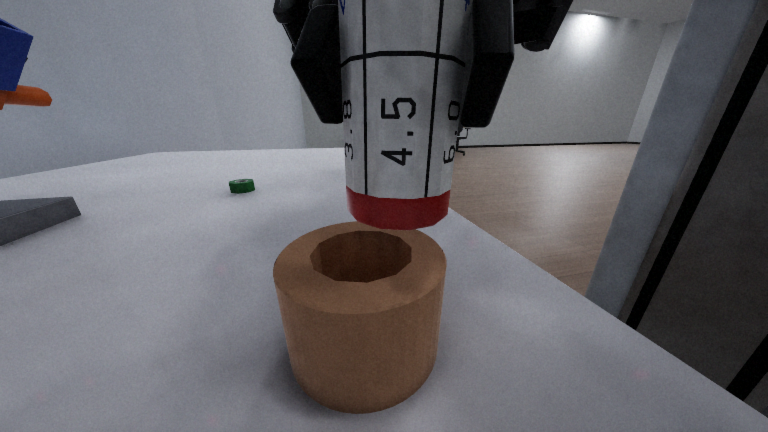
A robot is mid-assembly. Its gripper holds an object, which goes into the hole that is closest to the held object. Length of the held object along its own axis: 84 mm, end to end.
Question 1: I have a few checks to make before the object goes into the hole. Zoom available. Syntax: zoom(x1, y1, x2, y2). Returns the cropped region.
zoom(190, 0, 590, 400)
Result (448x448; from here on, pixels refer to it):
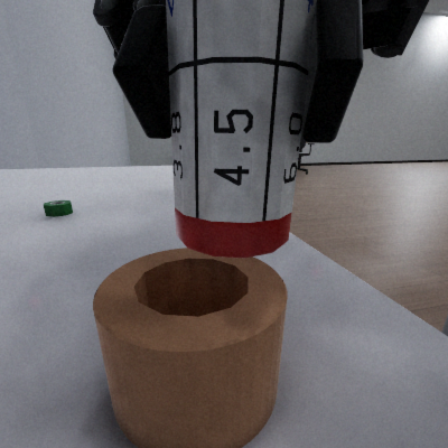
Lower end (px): (231, 237)
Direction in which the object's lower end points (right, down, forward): [-0.02, 0.93, 0.36]
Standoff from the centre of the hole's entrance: 14.5 mm
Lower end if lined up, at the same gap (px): (190, 236)

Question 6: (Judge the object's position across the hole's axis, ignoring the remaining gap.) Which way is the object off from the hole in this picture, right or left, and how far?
Right, 11.5 mm

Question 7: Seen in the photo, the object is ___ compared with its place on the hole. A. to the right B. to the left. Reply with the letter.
A
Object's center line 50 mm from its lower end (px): (239, 18)
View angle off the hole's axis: 60.5°
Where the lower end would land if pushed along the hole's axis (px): (230, 282)
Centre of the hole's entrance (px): (192, 281)
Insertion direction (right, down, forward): [0.00, 0.93, 0.36]

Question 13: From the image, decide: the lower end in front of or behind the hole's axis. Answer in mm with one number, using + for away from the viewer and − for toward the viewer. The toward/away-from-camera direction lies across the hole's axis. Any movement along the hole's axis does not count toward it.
-0.7

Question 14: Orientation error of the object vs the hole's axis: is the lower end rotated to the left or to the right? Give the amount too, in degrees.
Left, 1.0°
